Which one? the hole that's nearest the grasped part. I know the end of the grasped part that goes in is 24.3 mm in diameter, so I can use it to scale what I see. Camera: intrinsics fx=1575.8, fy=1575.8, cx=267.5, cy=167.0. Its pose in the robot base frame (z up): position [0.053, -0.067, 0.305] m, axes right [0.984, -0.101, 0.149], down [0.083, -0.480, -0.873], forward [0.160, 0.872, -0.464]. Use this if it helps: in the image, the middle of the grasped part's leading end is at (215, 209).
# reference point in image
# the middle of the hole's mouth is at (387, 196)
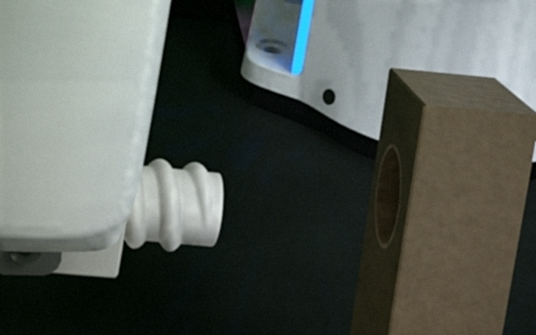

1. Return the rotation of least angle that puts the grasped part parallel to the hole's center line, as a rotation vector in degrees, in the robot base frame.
[0, -2, -2]

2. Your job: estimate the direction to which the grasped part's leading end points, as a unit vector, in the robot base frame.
[1.00, 0.04, -0.04]

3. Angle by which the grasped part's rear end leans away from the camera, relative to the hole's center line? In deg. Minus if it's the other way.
-3

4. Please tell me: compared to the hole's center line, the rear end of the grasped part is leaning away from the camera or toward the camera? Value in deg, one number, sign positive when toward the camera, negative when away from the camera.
3

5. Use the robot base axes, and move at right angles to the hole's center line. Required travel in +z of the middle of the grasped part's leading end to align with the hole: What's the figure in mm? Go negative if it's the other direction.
5

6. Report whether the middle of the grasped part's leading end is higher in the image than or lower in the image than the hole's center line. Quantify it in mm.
lower, 8 mm

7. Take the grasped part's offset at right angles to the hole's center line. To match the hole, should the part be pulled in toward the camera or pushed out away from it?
Pushed out

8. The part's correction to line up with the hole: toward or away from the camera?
Away

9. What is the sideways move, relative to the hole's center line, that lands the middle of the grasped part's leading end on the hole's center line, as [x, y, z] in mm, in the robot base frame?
[0.0, 6.3, 5.1]

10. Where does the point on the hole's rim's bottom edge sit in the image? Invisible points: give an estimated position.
(383, 244)

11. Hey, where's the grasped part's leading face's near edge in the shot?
(222, 210)

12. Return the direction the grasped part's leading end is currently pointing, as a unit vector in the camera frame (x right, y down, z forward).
[0.97, 0.09, 0.21]

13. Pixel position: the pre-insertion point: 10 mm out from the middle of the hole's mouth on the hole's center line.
(352, 193)

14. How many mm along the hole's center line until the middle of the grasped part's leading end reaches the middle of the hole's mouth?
48 mm

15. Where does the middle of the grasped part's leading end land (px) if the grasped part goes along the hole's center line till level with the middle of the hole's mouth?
(388, 223)

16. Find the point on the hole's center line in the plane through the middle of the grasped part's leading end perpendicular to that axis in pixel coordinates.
(216, 181)

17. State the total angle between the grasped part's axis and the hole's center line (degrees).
3°
